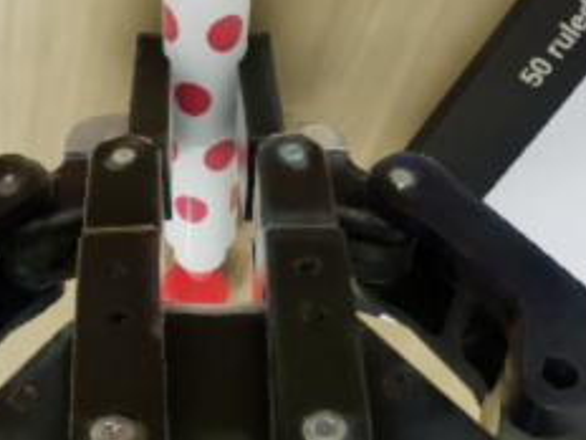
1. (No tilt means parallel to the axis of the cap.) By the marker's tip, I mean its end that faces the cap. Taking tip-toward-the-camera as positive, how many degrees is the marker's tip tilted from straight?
-1.7 degrees
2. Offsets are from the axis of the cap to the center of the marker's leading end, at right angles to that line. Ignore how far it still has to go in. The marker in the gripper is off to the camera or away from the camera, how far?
Away from the camera, 1.8 mm.
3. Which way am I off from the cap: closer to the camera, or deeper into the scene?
Deeper into the scene.
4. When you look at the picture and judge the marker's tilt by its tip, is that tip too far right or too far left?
The tip is too far right.
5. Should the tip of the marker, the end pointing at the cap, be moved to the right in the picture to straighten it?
No
